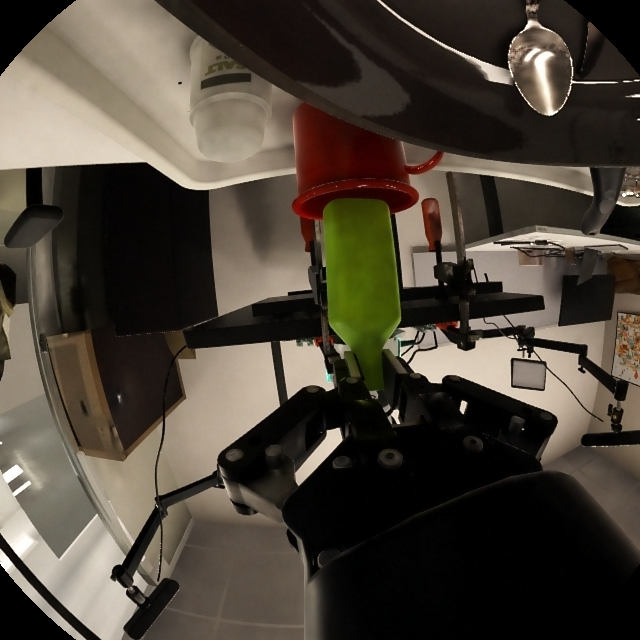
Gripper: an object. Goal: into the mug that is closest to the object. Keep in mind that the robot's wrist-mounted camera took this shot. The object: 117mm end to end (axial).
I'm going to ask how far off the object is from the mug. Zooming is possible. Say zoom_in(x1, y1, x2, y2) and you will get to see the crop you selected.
zoom_in(220, 80, 590, 450)
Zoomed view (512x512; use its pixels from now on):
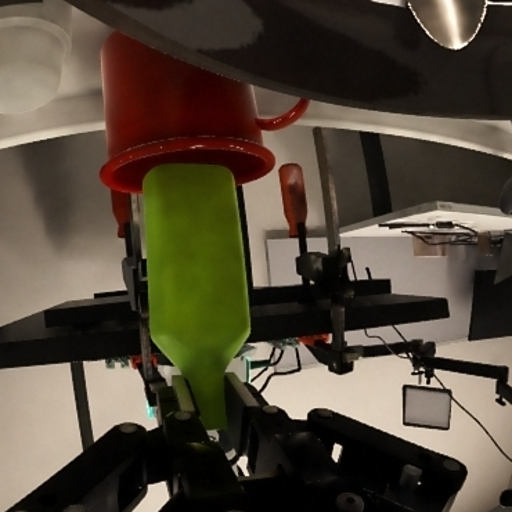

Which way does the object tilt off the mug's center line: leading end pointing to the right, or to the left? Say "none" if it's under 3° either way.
none

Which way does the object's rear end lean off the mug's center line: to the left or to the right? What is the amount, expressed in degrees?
Left, 0.8°

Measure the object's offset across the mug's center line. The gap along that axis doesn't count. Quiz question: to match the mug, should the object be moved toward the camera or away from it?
Away from it

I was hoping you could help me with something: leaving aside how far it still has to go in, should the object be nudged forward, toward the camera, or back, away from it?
back

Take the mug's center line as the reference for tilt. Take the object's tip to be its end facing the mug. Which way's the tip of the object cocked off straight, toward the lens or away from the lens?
Away

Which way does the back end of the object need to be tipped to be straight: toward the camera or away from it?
The back end needs to be tipped away from the camera.
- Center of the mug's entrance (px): (188, 174)
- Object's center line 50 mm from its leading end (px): (196, 275)
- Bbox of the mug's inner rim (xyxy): [109, 148, 266, 193]
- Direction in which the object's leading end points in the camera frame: [-0.04, -0.99, 0.14]
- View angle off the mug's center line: 74.6°
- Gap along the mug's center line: 0.5 cm
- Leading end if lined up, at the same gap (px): (189, 184)
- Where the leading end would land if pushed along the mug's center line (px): (186, 169)
